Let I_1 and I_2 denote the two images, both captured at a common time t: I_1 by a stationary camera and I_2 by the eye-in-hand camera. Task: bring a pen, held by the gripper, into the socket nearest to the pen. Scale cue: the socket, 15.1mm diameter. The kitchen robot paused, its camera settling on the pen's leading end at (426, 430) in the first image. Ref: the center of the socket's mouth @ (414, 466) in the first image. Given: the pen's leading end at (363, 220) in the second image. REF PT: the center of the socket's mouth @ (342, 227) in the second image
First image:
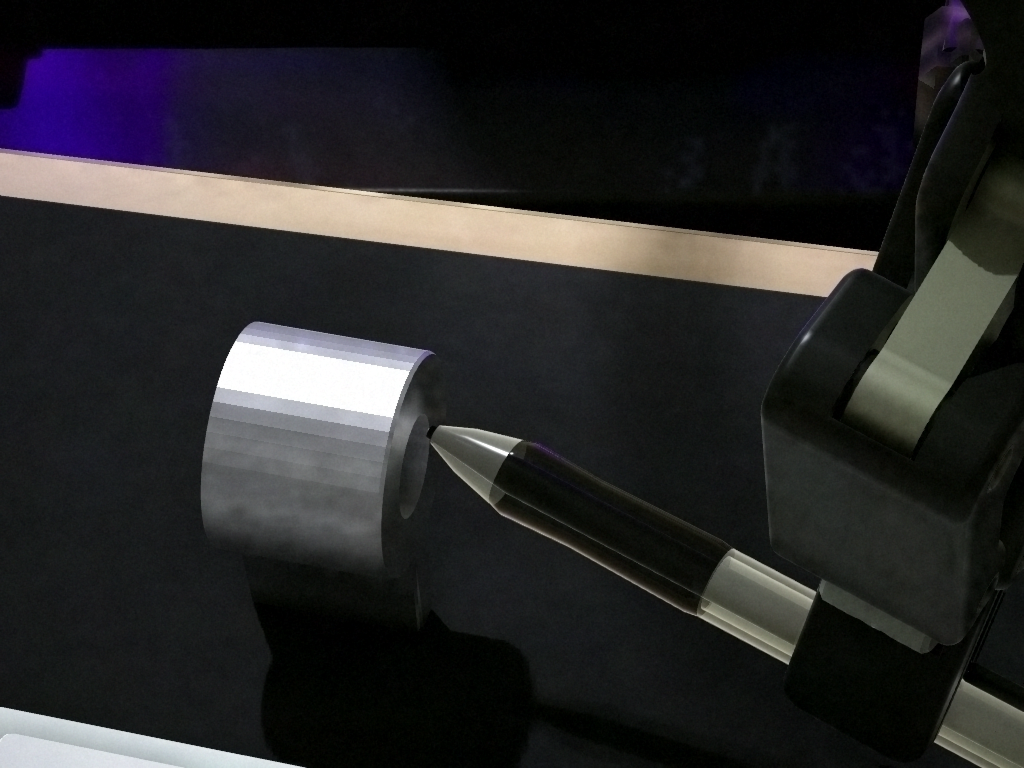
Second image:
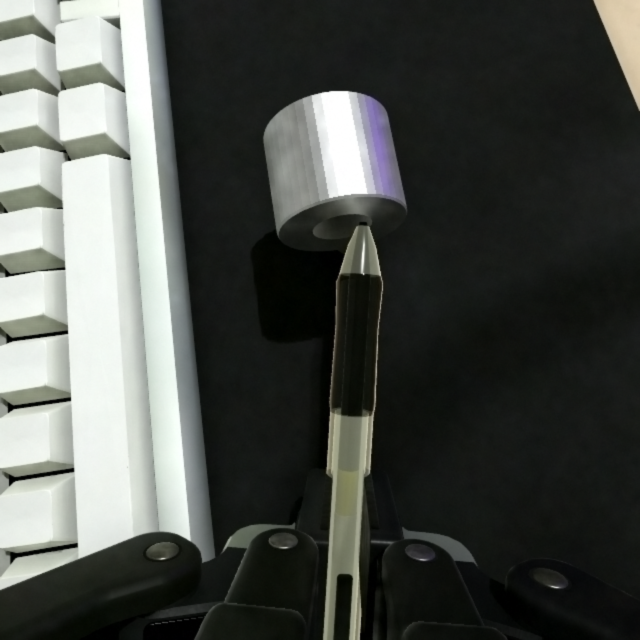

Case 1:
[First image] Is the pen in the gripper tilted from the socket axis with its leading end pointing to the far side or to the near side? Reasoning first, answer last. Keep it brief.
If it were straight, the pen would be seen about 77° from end-on
It's seen about 74° from end-on
Its tail end leans 77 - 74 = 3° to the near side, so its leading end points to the far side
=> Far side
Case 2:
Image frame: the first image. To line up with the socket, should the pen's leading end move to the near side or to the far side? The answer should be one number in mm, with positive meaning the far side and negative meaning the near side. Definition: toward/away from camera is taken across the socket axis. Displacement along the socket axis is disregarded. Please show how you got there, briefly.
The first image: leading end at (426, 430), socket at (414, 466)
The second image: leading end at (363, 220), socket at (342, 227)
Let g be the gap along the axis, d the offset away from the first image's camera, and s the offset downward in the first image
s ≈ -5.3 mm
In the first image it looks 0.8 mm out along the axis: 0.97 g + 0.23 d = 0.8
In the second image it looks 5.3 mm across the axis (right is positive): 0.77 d - 0.64 s = 5.3
Solving: g = 0.2 mm, d = 2.5 mm
=> -2.5
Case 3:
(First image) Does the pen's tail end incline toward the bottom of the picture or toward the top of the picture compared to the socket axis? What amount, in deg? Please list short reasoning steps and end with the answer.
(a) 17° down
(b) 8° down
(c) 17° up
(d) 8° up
Leading end at (426, 430)
50 mm back along its center line: (731, 590)
If it were straight, that would be at (768, 490)
The difference has a component of 104.8 px toward the bottom of the picture
At about 7.15 px/mm, that's 104.8 / 7.15 = 14.7 mm
Its tail end leans asin(14.7 / 50) = 17° that way, so its leading end points toward the top of the picture
=> a
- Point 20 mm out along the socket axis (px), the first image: (550, 490)
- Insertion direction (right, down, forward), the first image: [-0.96, -0.17, 0.21]
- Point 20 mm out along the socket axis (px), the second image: (355, 303)
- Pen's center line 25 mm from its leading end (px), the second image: (357, 321)
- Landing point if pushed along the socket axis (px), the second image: (363, 219)
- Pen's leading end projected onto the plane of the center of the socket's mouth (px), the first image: (425, 430)
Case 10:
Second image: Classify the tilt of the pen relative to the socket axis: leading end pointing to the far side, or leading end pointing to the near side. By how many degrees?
11° to the near side
